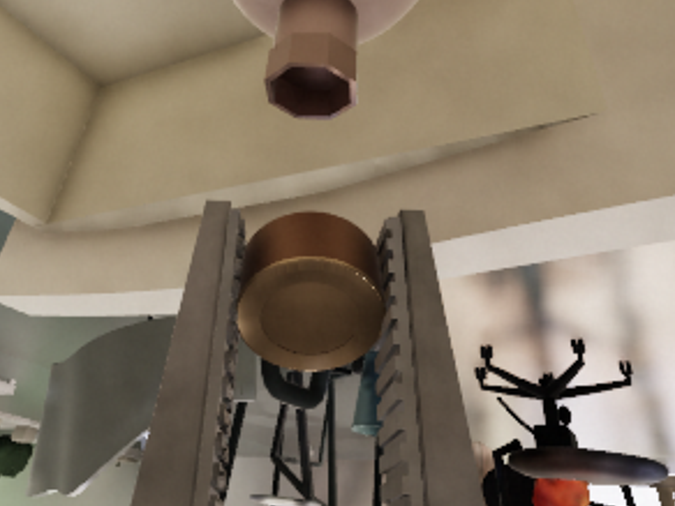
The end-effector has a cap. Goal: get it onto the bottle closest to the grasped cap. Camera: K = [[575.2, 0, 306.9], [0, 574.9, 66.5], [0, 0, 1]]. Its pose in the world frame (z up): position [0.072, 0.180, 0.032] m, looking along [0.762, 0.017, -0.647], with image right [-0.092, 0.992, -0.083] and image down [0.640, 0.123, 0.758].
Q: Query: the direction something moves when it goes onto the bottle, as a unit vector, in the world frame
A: [0.00, 0.00, -1.00]

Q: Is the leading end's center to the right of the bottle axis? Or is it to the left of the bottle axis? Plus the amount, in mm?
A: right, 3.4 mm

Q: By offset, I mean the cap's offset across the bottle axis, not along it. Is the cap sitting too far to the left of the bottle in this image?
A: No

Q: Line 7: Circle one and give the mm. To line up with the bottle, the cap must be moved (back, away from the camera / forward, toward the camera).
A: Forward, toward the camera, 8.4 mm

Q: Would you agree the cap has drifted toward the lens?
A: No

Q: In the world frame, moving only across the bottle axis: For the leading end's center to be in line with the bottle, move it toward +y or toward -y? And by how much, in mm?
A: -y, 3.8 mm

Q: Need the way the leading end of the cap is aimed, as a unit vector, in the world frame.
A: [0.44, -0.03, -0.89]

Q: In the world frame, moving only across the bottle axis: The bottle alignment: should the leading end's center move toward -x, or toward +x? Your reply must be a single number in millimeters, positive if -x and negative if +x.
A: 8.2

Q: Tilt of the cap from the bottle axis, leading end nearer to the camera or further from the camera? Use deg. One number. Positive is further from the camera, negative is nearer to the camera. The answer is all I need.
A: 26

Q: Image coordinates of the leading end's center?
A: [310, 265]

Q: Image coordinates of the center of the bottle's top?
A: [310, 92]

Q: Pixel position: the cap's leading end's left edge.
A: [241, 261]

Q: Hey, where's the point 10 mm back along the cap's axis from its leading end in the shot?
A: [310, 301]

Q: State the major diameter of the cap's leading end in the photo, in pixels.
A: 137 px

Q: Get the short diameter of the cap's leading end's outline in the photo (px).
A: 106 px

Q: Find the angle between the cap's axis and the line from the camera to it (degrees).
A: 42°

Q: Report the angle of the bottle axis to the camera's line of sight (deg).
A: 52°

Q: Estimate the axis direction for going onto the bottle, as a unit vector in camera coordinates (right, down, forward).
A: [0.08, -0.76, 0.65]

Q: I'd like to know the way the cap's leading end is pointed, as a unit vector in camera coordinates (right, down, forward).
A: [0.00, -0.40, 0.92]

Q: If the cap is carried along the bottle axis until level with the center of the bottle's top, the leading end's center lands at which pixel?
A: [322, 114]
